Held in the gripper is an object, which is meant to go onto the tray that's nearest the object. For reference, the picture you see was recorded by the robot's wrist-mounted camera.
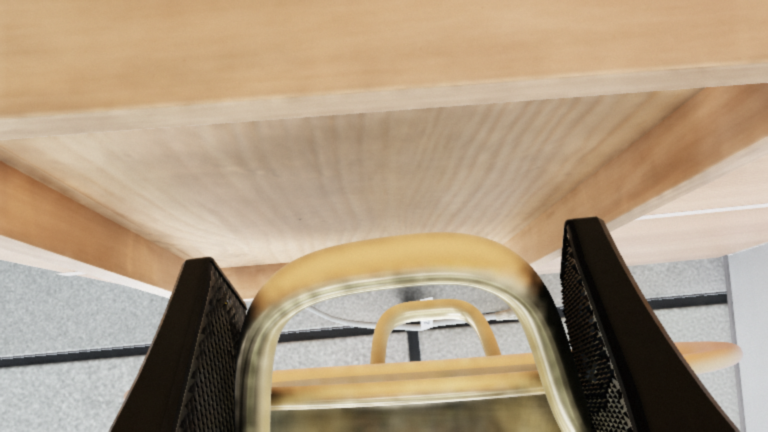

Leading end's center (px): [417, 282]
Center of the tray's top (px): [355, 252]
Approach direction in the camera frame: [-0.09, -0.98, 0.19]
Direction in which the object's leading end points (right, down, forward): [-0.08, -0.98, 0.18]
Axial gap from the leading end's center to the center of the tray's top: 10.0 mm
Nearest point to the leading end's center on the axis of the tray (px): [358, 285]
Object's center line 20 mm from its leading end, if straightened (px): [424, 348]
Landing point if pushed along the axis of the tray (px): [414, 249]
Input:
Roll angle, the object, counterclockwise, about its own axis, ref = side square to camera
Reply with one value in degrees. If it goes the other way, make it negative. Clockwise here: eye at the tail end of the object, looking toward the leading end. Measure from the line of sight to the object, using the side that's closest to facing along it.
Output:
+2
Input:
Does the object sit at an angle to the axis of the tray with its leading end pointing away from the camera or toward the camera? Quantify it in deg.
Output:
1 deg toward
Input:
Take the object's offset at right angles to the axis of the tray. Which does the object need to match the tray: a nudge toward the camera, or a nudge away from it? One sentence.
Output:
It needs a nudge toward the camera.
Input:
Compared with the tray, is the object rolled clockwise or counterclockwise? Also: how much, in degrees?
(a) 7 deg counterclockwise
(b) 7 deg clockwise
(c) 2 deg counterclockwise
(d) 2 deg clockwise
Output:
a
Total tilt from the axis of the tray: 1 deg
